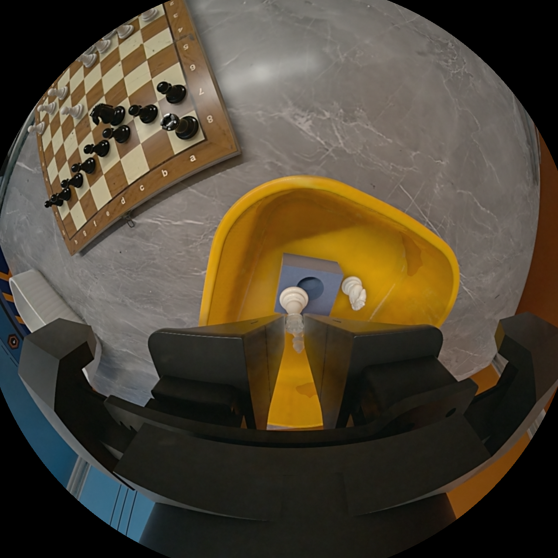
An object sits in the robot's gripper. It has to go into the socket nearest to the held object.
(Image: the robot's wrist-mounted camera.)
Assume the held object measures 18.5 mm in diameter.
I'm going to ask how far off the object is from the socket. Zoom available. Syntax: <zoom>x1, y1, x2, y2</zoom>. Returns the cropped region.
<zoom>240, 240, 340, 340</zoom>
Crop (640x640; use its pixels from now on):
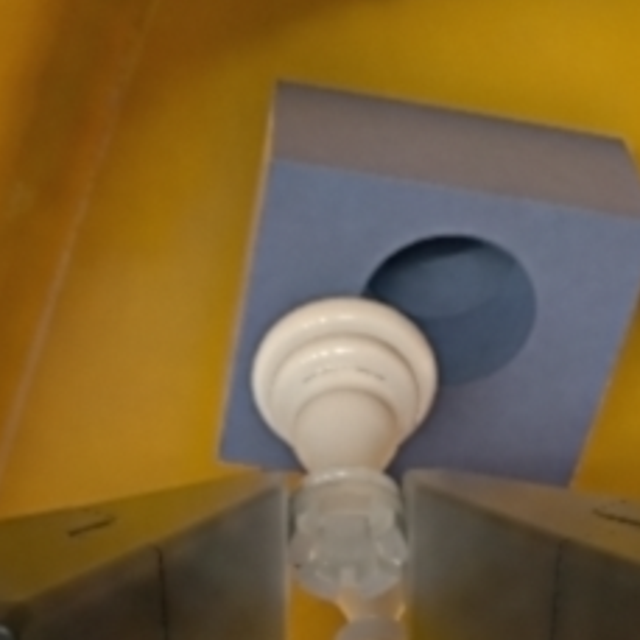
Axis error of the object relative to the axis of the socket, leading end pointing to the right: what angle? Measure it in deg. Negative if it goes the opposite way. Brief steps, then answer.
Leading end at (344, 370)
20 mm back along its center line: (346, 496)
If it were straight, that would be at (347, 495)
The difference has a component of 1.5 px to the left
At about 11.08 px/mm, that's 1.5 / 11.08 = 0.1 mm
Its back end leans asin(0.1 / 20) = 0° that way
Answer: 0
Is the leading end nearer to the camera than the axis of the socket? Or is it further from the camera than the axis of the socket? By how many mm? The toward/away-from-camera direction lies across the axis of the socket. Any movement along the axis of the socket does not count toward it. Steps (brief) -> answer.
Leading end at (344, 370), socket at (447, 313)
Gap along the axis ≈ 18.8 mm
Pushed straight in, it lands at (341, 277)
Its miss has a component of 46.4 px nearer to the camera
Scale that way ≈ 7.38 px/mm
Offset = 46.4 / 7.38 = 6.3 mm
Answer: nearer, 6.3 mm
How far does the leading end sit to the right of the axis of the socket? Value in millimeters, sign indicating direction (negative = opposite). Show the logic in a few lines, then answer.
Leading end at (344, 370), socket at (447, 313)
Gap along the axis ≈ 18.8 mm
Pushed straight in, it lands at (341, 277)
Its miss has a component of 102.6 px to the left
Scale that way ≈ 8.64 px/mm
Offset = 102.6 / 8.64 = 11.9 mm
Answer: -11.9
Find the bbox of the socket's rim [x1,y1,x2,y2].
[358, 234, 536, 386]
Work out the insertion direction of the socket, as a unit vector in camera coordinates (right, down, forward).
[0.04, -0.49, 0.87]
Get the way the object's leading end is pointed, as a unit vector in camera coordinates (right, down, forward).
[0.05, -0.49, 0.87]
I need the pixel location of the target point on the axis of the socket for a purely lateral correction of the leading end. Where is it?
(462, 408)
